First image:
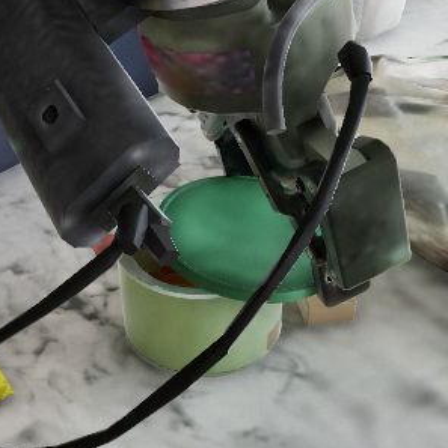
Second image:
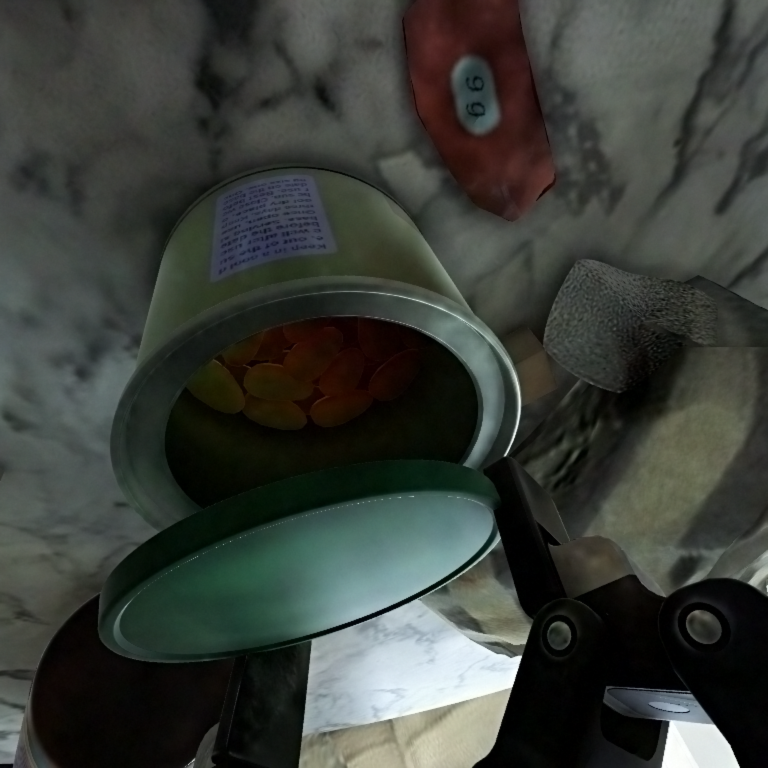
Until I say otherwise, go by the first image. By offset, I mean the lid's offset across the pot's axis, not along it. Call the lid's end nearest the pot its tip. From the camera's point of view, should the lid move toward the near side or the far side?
Toward the far side.
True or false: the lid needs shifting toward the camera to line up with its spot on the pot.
False
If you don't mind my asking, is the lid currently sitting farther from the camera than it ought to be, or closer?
closer
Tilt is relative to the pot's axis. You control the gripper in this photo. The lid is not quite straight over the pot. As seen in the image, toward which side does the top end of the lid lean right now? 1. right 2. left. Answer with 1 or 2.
1
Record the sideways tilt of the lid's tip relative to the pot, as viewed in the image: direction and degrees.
Left, 10°
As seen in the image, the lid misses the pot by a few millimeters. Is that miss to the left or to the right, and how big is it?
To the right, 22.2 mm
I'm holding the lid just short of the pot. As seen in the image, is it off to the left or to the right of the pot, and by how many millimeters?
To the right, 22.2 mm
